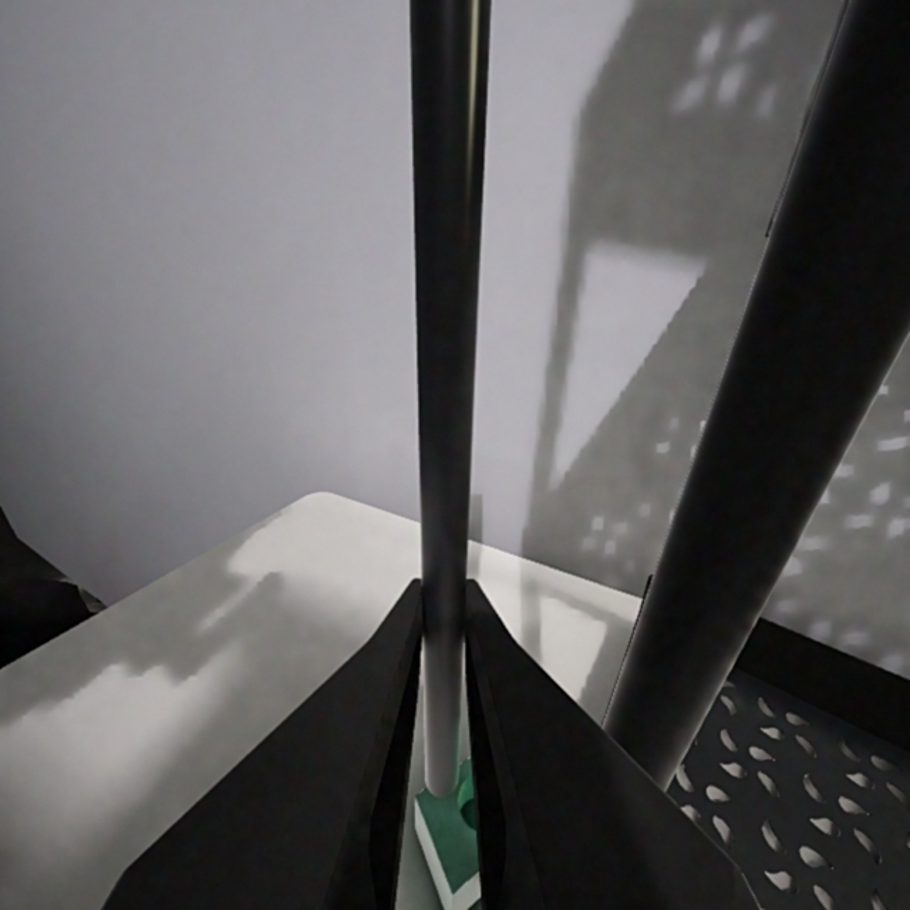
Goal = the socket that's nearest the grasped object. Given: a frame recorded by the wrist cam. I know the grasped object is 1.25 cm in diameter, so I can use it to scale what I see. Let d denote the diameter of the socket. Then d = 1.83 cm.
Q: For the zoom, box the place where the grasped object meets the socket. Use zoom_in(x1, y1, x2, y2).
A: zoom_in(360, 680, 540, 860)
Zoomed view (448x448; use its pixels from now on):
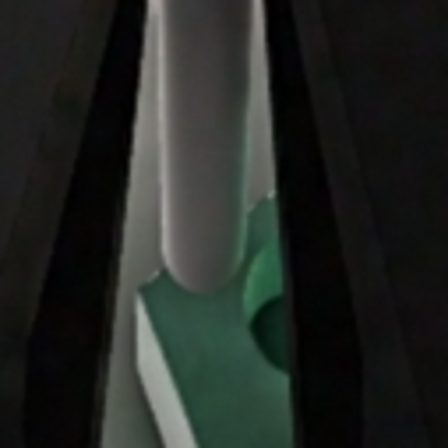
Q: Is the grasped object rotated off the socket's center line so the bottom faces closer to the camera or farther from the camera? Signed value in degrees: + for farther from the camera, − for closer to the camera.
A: -1
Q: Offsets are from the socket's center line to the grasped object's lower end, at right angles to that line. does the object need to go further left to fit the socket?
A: no
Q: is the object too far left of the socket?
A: yes
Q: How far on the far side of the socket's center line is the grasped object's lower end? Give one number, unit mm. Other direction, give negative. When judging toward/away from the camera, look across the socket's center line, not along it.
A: -2.8
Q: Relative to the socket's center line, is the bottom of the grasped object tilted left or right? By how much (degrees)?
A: Right, 1°
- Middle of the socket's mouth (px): (300, 301)
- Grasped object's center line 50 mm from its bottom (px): (206, 29)
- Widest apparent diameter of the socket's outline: 146 px
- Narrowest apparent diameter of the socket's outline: 110 px
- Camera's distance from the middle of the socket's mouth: 20.3 cm
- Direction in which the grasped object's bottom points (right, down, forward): [-0.02, 0.92, 0.39]
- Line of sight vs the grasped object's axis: 25°
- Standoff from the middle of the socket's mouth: 19.9 mm
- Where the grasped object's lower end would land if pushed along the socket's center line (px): (202, 307)
